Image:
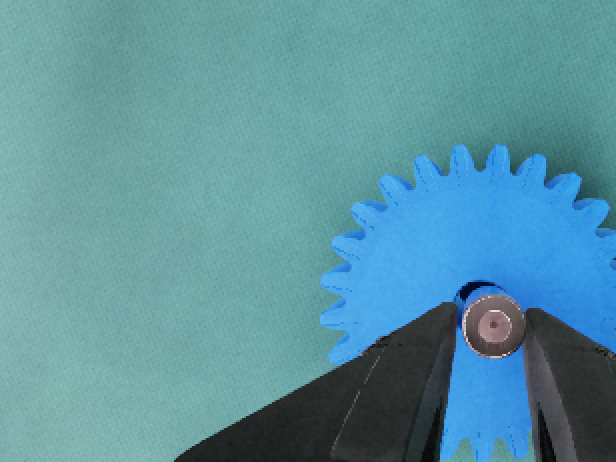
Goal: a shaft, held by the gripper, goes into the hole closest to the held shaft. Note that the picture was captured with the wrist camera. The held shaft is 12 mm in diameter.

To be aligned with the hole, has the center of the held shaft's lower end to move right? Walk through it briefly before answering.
Leading end at (488, 310), hole at (481, 308)
Gap along the axis ≈ 3.6 mm
Pushed straight in, it lands at (488, 308)
Its miss has a component of 6.7 px right
Scale that way ≈ 4.0 px/mm
Offset = 6.7 / 4.0 = 1.7 mm
=> no
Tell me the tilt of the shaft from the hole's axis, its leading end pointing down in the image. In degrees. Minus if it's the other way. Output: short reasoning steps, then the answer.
Leading end at (488, 310)
50 mm back along its center line: (494, 326)
If it were straight, that would be at (493, 351)
The difference has a component of 24.7 px up in the image
At about 5.39 px/mm, that's 24.7 / 5.39 = 4.6 mm
Its rear end leans asin(4.6 / 50) = 5° that way, so its leading end points down in the image
=> +5
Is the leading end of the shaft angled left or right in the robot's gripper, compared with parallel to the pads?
left
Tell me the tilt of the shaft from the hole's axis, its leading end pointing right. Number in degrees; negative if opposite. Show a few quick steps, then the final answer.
Leading end at (488, 310)
50 mm back along its center line: (494, 326)
If it were straight, that would be at (493, 351)
The difference has a component of 0.6 px right
At about 5.48 px/mm, that's 0.6 / 5.48 = 0.1 mm
Its rear end leans asin(0.1 / 50) = 0° that way
=> 0
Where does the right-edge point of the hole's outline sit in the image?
(508, 308)
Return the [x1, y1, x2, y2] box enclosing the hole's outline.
[454, 281, 508, 335]
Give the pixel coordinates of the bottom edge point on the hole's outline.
(481, 335)
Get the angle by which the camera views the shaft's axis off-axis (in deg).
4
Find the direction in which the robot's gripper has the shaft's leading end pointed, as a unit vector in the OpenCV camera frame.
[-0.01, -0.05, 1.00]
